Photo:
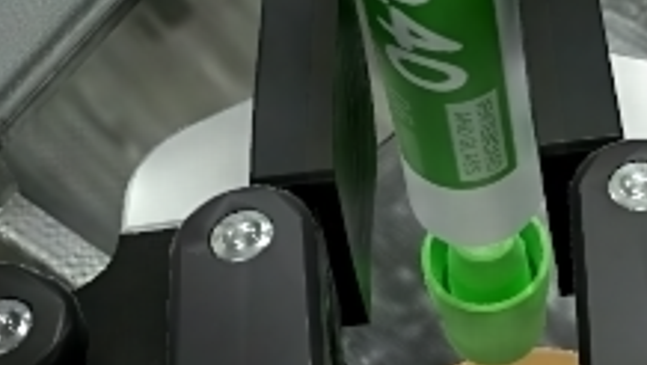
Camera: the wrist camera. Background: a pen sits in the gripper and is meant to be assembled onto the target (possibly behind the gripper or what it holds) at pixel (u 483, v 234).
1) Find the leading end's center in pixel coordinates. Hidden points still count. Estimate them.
(476, 185)

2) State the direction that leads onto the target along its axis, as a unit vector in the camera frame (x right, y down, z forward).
[0.02, 0.62, 0.78]

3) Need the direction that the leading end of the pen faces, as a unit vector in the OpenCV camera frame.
[0.03, 0.54, 0.84]

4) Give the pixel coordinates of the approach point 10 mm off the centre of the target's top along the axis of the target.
(479, 199)

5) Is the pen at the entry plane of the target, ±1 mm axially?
No

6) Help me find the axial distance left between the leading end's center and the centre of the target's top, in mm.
15 mm

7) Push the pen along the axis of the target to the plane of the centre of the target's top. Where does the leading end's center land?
(483, 238)

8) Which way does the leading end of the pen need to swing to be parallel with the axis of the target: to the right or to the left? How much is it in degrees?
Left, 1 degree

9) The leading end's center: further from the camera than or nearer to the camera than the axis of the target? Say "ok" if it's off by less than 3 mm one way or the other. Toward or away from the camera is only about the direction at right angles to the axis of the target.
ok

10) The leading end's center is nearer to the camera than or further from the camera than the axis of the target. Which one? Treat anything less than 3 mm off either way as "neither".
neither

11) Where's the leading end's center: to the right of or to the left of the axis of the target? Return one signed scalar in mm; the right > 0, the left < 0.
0

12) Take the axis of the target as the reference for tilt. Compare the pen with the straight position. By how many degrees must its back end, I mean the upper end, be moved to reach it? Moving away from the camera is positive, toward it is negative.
+5°

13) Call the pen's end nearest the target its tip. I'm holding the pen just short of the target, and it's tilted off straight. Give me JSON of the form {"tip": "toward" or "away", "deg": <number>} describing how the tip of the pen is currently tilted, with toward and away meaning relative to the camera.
{"tip": "away", "deg": 5}
